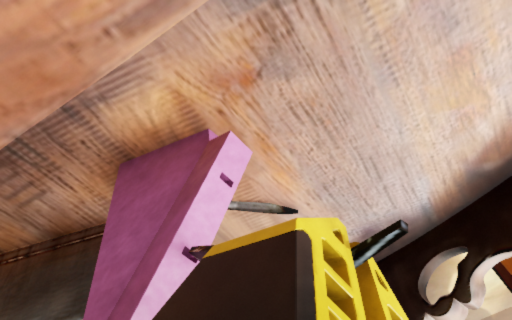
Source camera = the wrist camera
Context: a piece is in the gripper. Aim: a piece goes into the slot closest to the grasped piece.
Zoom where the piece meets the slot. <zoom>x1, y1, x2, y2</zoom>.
<zoom>160, 200, 260, 300</zoom>
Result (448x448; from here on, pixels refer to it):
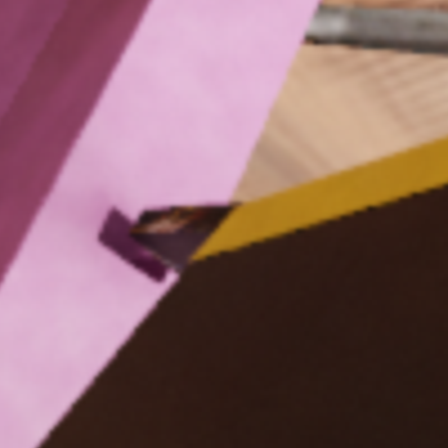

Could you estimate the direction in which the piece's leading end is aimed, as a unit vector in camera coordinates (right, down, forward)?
[-0.53, 0.18, 0.83]

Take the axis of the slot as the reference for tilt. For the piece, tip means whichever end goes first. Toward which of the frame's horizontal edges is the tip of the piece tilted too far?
Toward the top edge

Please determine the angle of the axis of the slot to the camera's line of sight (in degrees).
34°

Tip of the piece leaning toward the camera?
No

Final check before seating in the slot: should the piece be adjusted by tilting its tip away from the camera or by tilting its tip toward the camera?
It should be adjusted by tilting its tip 12° toward the camera.

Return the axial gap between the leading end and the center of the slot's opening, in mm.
4.4 mm

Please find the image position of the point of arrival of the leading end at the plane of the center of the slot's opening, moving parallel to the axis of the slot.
(140, 244)

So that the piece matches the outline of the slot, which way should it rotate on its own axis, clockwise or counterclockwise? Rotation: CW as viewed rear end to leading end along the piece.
counterclockwise

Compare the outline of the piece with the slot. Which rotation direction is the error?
Clockwise

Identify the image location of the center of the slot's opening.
(136, 246)

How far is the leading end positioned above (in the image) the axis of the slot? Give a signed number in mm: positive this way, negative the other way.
0.1

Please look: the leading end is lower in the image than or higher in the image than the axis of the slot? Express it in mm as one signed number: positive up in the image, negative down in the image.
0.1

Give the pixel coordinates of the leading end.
(160, 242)

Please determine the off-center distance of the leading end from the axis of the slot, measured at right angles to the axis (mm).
0.6 mm

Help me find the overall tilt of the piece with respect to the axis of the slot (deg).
13°
